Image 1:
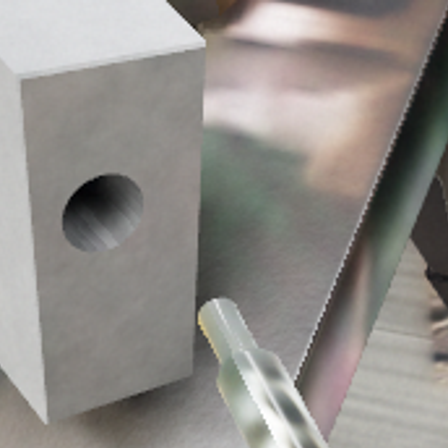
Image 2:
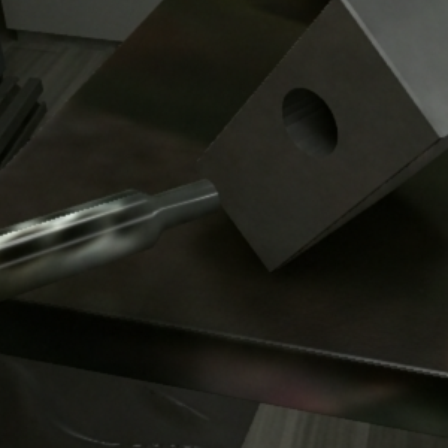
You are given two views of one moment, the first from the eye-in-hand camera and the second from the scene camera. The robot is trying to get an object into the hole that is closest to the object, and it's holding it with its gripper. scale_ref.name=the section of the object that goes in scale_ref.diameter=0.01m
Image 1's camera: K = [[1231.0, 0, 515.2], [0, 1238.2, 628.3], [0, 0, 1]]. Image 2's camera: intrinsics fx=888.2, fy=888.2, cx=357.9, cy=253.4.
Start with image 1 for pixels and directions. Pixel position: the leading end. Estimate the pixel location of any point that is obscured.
[216, 313]
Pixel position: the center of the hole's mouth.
[103, 214]
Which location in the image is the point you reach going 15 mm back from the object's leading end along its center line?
[254, 384]
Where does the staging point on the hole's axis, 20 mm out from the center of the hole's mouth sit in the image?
[170, 289]
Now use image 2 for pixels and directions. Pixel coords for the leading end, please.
[209, 196]
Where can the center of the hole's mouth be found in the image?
[309, 123]
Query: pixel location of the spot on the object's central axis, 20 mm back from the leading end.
[100, 232]
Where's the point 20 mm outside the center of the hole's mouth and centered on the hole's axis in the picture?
[233, 165]
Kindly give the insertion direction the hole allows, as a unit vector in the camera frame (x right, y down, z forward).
[0.63, -0.46, 0.63]
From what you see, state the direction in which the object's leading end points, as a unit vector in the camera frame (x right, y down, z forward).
[0.76, -0.32, 0.57]
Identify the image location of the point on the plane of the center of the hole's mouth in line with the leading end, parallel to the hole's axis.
[320, 133]
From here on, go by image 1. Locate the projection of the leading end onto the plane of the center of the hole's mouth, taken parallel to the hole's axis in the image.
[119, 204]
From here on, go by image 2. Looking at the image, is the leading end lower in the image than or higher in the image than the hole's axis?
lower
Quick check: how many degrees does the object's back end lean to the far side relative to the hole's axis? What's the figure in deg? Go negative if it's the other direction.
6
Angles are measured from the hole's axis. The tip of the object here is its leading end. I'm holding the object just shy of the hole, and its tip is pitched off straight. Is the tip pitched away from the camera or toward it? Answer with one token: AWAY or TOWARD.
TOWARD
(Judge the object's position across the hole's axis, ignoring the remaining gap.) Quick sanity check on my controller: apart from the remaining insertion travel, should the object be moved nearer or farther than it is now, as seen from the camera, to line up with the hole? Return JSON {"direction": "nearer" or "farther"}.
{"direction": "farther"}
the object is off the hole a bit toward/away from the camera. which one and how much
toward, 1.4 mm
